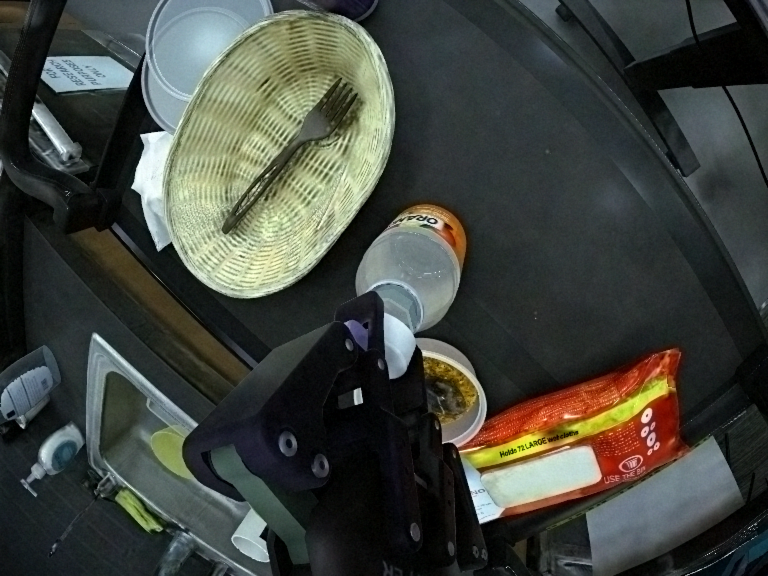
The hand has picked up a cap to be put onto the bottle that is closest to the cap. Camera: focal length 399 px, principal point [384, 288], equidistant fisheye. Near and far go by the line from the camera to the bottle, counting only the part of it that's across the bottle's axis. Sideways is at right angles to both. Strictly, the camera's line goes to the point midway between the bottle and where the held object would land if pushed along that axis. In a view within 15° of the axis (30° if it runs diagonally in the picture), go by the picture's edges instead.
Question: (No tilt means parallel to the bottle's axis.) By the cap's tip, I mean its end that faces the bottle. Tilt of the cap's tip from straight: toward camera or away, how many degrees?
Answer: Toward, 22°
